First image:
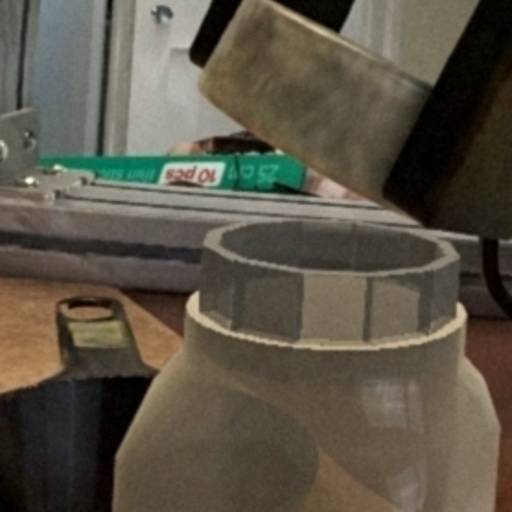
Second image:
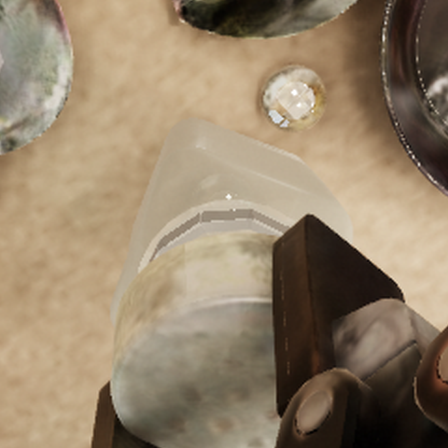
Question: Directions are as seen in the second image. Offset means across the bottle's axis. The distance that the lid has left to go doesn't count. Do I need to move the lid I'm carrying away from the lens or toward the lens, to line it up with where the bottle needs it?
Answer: I need to move it away from the lens.
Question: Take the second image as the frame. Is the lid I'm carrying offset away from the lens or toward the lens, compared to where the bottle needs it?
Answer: It's offset toward the lens.
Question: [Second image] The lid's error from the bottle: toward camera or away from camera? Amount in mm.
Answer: Toward camera, 1.5 mm.
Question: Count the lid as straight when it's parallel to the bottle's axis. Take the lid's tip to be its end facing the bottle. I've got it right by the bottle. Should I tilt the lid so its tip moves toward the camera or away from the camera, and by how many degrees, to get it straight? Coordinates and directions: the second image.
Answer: Tip away from the camera, 26°
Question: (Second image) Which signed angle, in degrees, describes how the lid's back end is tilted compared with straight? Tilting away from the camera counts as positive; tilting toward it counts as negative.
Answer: +26°
